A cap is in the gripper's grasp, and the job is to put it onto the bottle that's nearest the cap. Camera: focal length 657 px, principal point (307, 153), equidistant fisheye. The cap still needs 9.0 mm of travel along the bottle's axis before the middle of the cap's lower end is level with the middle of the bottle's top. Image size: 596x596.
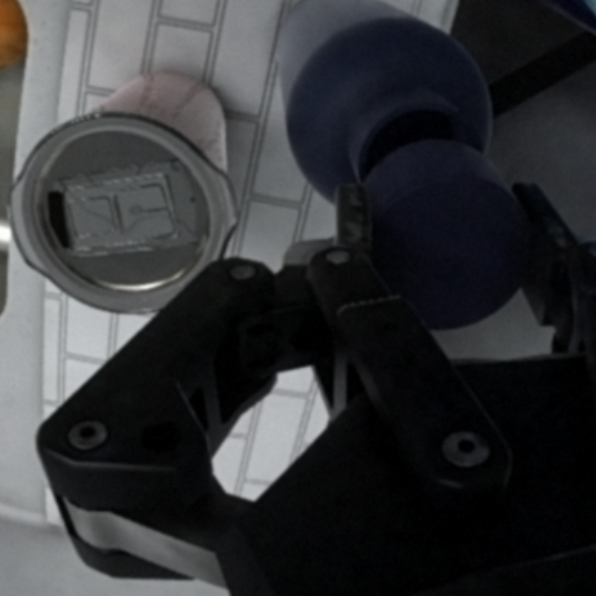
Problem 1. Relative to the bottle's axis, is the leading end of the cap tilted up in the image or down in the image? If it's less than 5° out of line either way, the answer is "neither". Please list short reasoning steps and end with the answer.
Leading end at (431, 211)
20 mm back along its center line: (444, 245)
If it were straight, that would be at (451, 243)
The difference has a component of 1.7 px down in the image
At about 3.66 px/mm, that's 1.7 / 3.66 = 0.5 mm
Its tail end leans asin(0.5 / 20) = 1° that way, so its leading end points up in the image
Answer: neither

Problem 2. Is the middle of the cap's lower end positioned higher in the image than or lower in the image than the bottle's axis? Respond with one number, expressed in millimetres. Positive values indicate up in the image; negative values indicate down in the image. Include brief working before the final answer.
Leading end at (431, 211), bottle at (421, 165)
Gap along the axis ≈ 9.0 mm
Pushed straight on, it lands at (424, 199)
Its miss has a component of 33.9 px down in the image
Scale that way ≈ 3.31 px/mm
Offset = 33.9 / 3.31 = 10.2 mm
Answer: -10.2

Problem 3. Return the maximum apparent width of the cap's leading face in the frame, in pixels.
154 px

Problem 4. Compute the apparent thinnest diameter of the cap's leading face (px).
137 px

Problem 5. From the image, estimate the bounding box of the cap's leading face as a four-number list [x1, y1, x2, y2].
[355, 138, 506, 278]

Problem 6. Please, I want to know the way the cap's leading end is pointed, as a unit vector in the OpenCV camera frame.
[0.02, -0.33, 0.94]
